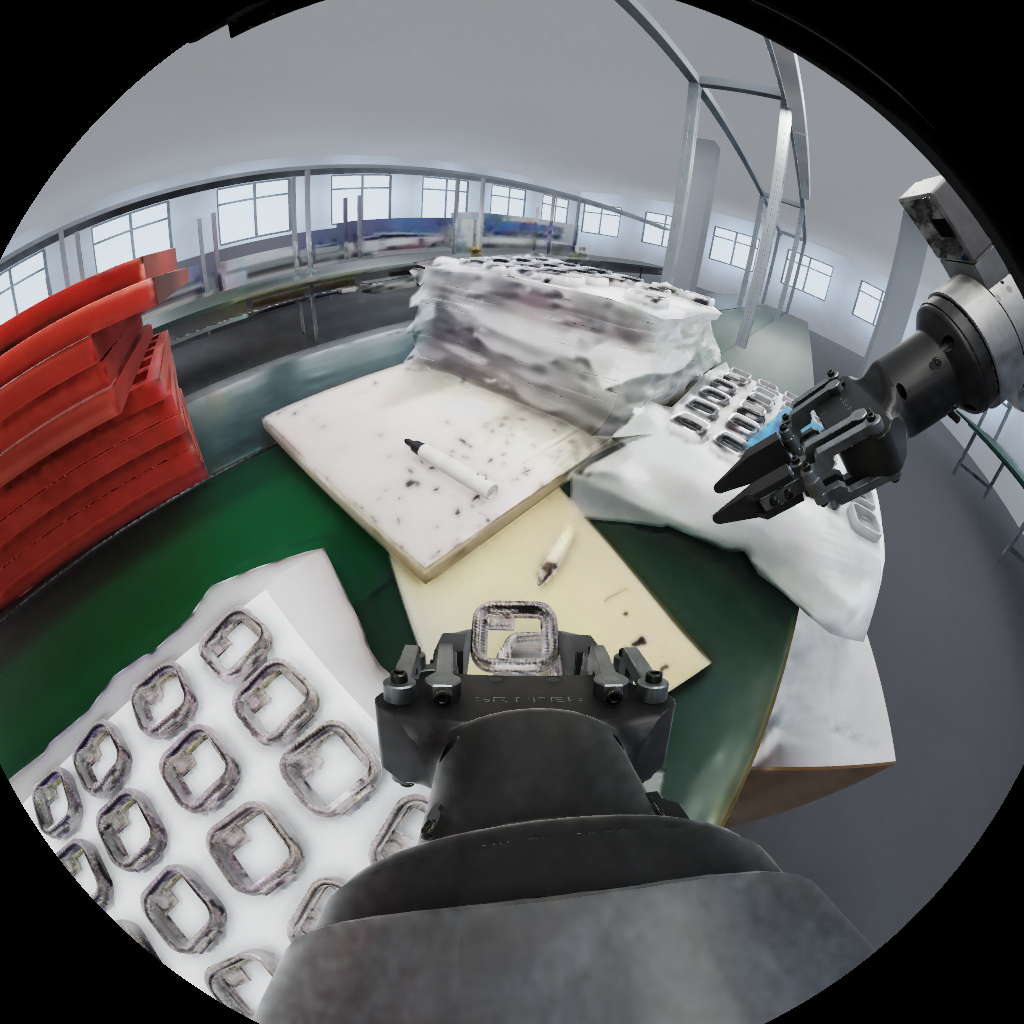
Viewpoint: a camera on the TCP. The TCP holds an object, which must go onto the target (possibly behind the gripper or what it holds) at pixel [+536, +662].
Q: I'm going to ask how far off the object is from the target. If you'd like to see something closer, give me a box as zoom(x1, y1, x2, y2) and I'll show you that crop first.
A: zoom(430, 600, 620, 790)
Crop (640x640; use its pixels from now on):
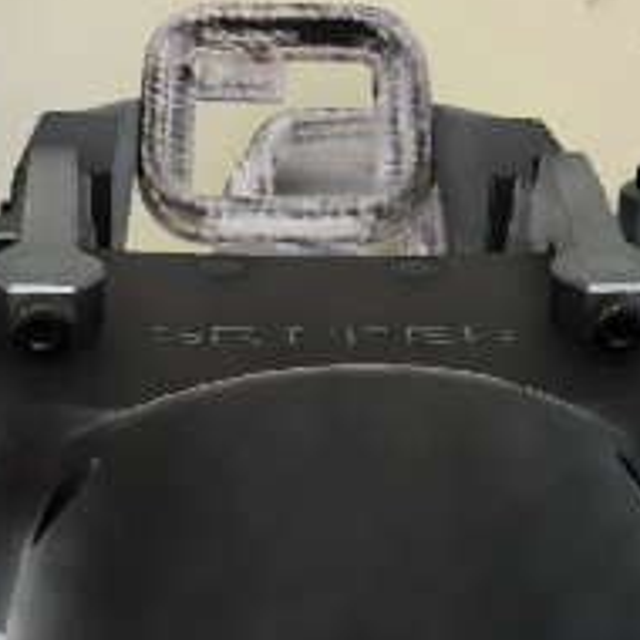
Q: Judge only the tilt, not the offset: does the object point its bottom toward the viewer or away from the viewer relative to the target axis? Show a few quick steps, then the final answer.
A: Bottom at [284, 135]
10 mm back along its center line: [287, 109]
If it were straight, that would be at [289, 105]
The difference has a component of 3.8 px toward the viewer
At about 5.03 px/mm, that's 3.8 / 5.03 = 0.8 mm
Its top leans asin(0.8 / 10) = 5° that way, so its bottom points away from the viewer
So: away
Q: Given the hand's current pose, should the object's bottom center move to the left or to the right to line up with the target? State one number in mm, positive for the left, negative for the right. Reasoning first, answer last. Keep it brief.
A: Bottom at [284, 135], target at [358, 211]
Gap along the axis ≈ 26.6 mm
Pushed straight on, it lands at [273, 205]
Its miss has a component of 83.9 px to the left
Scale that way ≈ 5.29 px/mm
Offset = 83.9 / 5.29 = 15.9 mm
So: -15.9
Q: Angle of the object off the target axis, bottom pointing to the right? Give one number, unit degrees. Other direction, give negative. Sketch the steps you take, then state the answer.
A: Bottom at [284, 135]
10 mm back along its center line: [287, 109]
If it were straight, that would be at [289, 105]
The difference has a component of 1.2 px to the left
At about 6.0 px/mm, that's 1.2 / 6.0 = 0.2 mm
Its top leans asin(0.2 / 10) = 1° that way, so its bottom points to the right
So: 1
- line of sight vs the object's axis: 27°
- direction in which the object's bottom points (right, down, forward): [-0.04, 0.71, 0.70]
